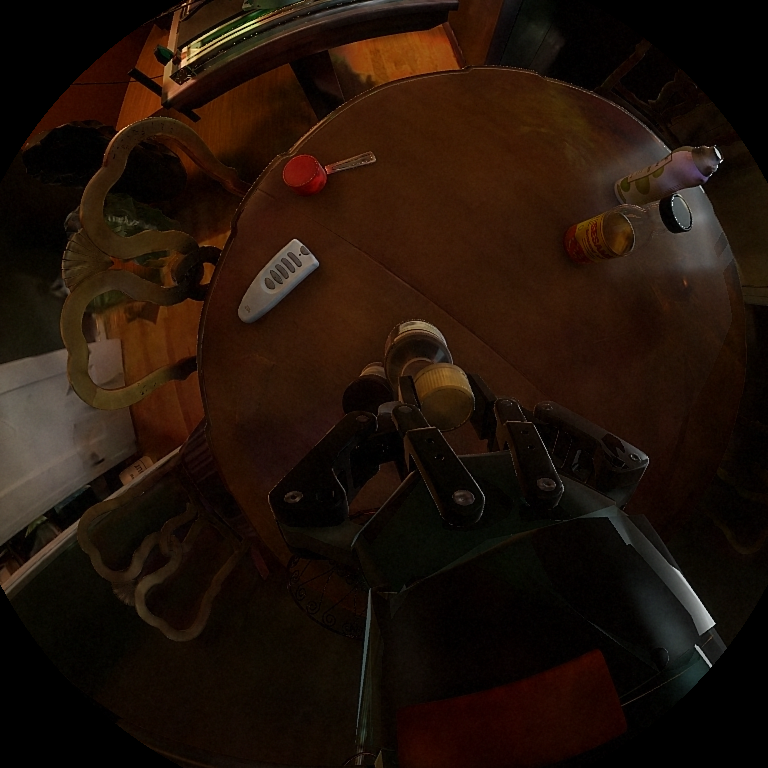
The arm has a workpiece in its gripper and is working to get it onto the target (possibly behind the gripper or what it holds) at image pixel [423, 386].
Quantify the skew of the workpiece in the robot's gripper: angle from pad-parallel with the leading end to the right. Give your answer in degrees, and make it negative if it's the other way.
1

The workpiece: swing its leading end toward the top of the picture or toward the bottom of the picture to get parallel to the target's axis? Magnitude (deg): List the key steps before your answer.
Leading end at (439, 388)
20 mm back along its center line: (445, 411)
If it were straight, that would be at (443, 398)
The difference has a component of 14.0 px toward the bottom of the picture
At about 1.9 px/mm, that's 14.0 / 1.9 = 7.4 mm
Its back end leans asin(7.4 / 20) = 22° that way, so its leading end points toward the top of the picture
=> 22° down

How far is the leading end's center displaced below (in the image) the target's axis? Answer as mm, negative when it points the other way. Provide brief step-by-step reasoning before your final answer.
Leading end at (439, 388), target at (423, 386)
Gap along the axis ≈ 13.1 mm
Pushed straight on, it lands at (437, 382)
Its miss has a component of 4.1 px toward the top of the picture
Scale that way ≈ 1.61 px/mm
Offset = 4.1 / 1.61 = 2.5 mm
=> -2.5

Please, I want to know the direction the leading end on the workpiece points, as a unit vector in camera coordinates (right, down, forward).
[-0.01, -0.58, 0.81]

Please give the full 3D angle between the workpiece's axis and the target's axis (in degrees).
22
